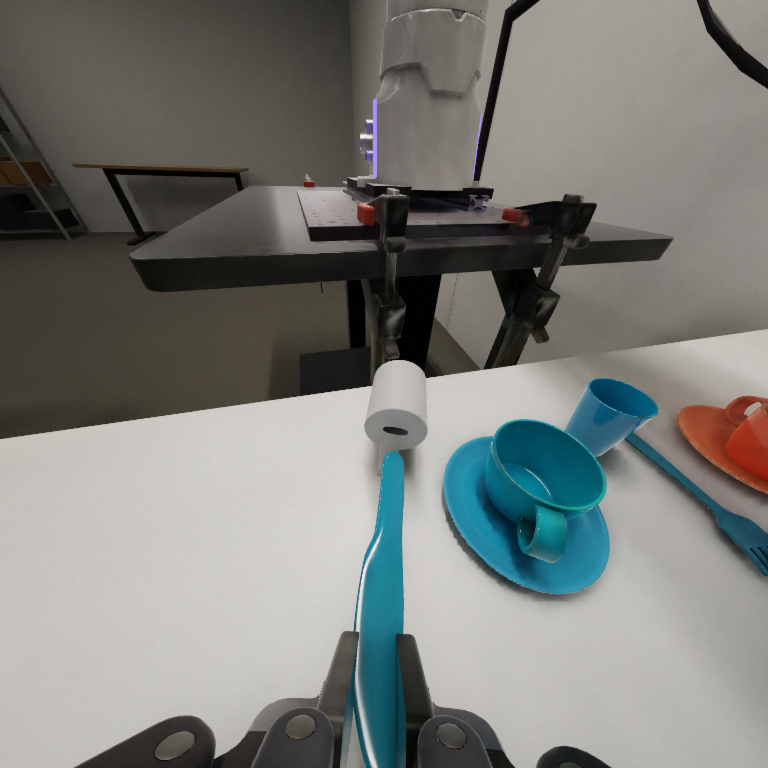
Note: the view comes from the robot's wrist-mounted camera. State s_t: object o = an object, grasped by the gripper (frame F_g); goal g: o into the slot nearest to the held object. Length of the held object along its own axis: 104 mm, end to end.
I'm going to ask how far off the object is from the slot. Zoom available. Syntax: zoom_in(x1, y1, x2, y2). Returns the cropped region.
zoom_in(310, 420, 480, 590)
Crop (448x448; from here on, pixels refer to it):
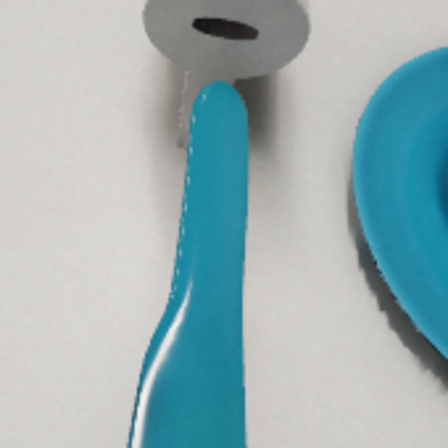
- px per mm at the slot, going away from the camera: 2.9
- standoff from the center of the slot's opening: 10.5 mm
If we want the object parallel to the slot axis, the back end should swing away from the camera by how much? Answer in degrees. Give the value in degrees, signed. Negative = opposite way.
5
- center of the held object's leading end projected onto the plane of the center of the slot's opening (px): (224, 44)
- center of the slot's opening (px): (225, 29)
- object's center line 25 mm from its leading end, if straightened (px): (211, 196)
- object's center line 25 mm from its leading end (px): (214, 191)
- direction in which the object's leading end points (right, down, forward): [0.08, -0.58, 0.81]
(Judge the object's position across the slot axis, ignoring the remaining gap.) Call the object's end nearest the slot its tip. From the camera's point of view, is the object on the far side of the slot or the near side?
The far side
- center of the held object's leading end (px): (221, 83)
